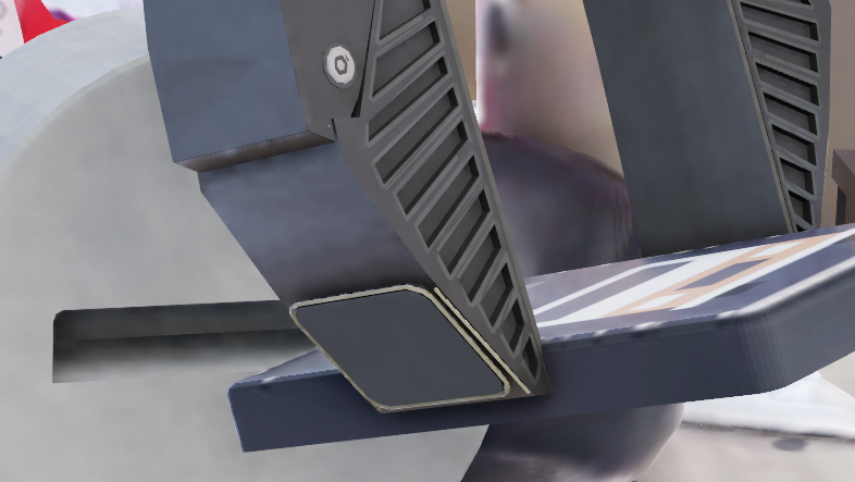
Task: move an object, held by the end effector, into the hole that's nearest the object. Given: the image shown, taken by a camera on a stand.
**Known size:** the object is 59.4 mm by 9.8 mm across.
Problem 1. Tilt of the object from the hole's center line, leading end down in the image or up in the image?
down

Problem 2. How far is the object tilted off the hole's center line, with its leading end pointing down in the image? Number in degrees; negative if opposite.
16

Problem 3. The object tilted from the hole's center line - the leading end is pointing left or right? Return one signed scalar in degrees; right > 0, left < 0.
-25

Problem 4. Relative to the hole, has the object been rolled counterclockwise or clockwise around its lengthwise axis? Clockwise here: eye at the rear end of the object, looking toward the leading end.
counterclockwise

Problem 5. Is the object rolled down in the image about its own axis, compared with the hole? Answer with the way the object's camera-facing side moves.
yes

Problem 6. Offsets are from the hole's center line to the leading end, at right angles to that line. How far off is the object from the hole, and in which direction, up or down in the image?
1 mm up

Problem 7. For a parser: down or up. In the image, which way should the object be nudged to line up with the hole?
down

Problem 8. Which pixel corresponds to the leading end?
(360, 364)

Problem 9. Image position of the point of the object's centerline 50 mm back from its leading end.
(615, 328)

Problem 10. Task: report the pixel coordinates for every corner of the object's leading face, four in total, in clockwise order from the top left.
(217, 387), (473, 285), (489, 344), (235, 452)

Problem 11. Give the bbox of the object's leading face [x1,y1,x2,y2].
[217, 285, 489, 452]

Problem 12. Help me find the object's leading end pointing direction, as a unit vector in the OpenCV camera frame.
[-0.69, 0.16, 0.71]

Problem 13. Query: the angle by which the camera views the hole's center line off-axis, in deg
23 deg

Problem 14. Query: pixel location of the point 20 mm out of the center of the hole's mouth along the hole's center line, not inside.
(280, 366)

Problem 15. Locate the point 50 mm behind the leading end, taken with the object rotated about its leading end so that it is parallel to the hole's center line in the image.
(497, 451)

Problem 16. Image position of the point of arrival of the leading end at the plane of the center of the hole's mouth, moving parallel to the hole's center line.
(302, 327)
